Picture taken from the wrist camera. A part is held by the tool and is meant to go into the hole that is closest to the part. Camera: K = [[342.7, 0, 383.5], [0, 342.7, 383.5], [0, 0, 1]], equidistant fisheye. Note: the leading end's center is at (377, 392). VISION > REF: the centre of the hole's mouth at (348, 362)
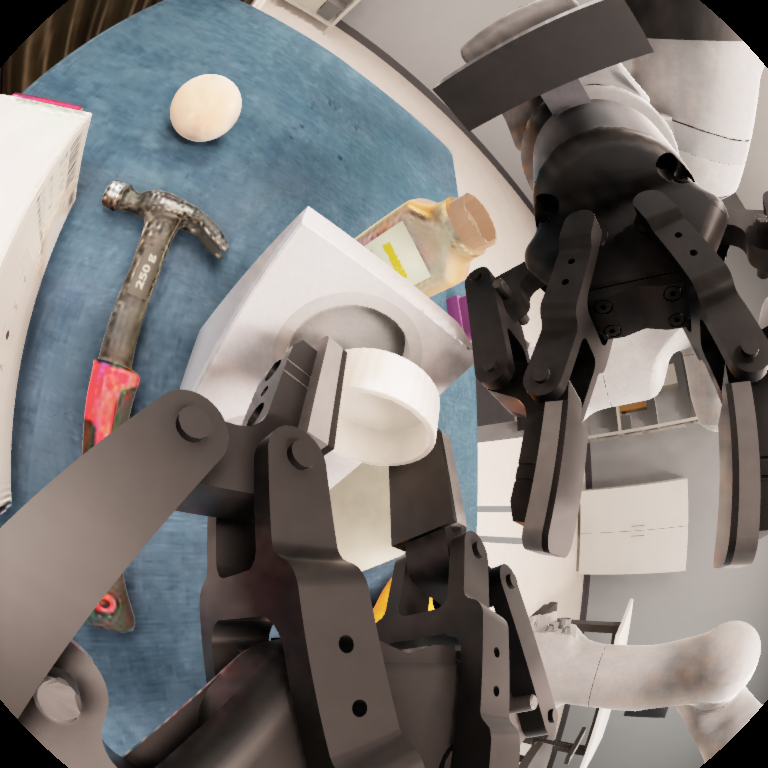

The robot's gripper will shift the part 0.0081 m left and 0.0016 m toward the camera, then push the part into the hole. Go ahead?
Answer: Not yet. Tilt the part's rear end 20° right and 9° toward the camera, pivoting on its leading end. Then make that move, and slide it straight in.

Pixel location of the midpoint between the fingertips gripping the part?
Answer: (370, 417)

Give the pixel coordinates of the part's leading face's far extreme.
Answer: (384, 428)

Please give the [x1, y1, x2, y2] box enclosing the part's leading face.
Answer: [317, 345, 440, 428]

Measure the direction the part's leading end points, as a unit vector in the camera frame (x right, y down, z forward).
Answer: [0.20, -0.74, 0.64]

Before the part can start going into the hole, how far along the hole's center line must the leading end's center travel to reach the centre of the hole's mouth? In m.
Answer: 0.0167 m

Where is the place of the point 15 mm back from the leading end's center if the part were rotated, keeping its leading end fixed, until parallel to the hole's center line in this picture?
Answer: (383, 425)

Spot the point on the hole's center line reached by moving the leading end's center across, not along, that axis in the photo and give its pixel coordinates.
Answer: (351, 392)

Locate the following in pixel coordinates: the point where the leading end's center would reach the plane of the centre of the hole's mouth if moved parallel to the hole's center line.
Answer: (371, 362)
